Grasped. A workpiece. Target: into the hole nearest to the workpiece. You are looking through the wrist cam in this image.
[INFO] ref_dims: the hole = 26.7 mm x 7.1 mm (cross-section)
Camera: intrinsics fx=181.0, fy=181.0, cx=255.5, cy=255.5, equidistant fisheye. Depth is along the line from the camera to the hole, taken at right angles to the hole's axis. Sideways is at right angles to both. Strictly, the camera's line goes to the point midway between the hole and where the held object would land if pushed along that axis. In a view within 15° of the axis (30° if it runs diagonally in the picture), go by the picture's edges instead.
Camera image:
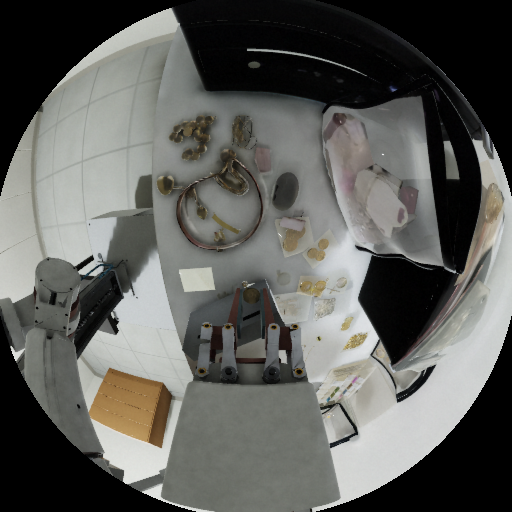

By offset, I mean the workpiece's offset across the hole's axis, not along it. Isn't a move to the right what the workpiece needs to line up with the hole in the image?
No
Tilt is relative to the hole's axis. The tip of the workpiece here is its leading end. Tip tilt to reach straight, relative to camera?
7° away from the camera.
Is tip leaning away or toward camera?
toward
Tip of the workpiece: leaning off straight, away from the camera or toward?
Toward
